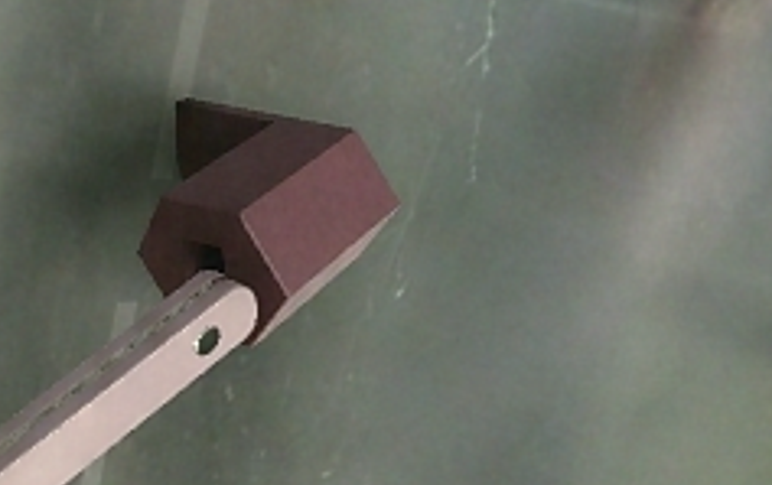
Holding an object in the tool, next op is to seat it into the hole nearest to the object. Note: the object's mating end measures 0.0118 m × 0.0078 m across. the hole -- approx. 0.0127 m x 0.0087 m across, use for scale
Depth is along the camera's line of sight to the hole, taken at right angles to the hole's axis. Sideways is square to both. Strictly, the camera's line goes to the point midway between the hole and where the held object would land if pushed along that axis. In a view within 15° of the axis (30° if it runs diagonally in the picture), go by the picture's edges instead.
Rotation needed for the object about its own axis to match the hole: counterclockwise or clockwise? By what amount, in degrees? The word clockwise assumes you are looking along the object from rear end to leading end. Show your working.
Across its leading end, its midline runs from [222, 282] to [258, 300]
Matched to the hole, that would run from [222, 283] to [258, 300]
So it's rolled about 2° clockwise
Answer: 2° counterclockwise
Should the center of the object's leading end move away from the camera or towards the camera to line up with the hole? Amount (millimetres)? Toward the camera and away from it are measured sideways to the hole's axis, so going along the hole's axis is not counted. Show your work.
Leading end at [240, 291], hole at [204, 272]
Gap along the axis ≈ 3.5 mm
Pushed straight in, it lands at [252, 281]
Its miss has a component of 29.3 px towards the camera
Scale that way ≈ 3.91 px/mm
Offset = 29.3 / 3.91 = 7.5 mm
Answer: 7.5 mm away
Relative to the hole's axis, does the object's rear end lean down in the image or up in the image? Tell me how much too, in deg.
1° down
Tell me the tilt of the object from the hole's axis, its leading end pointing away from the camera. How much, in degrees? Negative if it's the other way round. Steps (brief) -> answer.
Leading end at [240, 291]
30 mm back along its center line: [105, 398]
If it were straight, that would be at [120, 386]
The difference has a component of 24.8 px away from the camera
At about 3.14 px/mm, that's 24.8 / 3.14 = 7.9 mm
Its rear end leans asin(7.9 / 30) = 15° that way, so its leading end points towards the camera
Answer: -15
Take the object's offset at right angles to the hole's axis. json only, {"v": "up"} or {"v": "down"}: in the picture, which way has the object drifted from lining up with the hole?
{"v": "down"}
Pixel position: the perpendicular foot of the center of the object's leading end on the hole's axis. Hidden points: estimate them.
[192, 281]
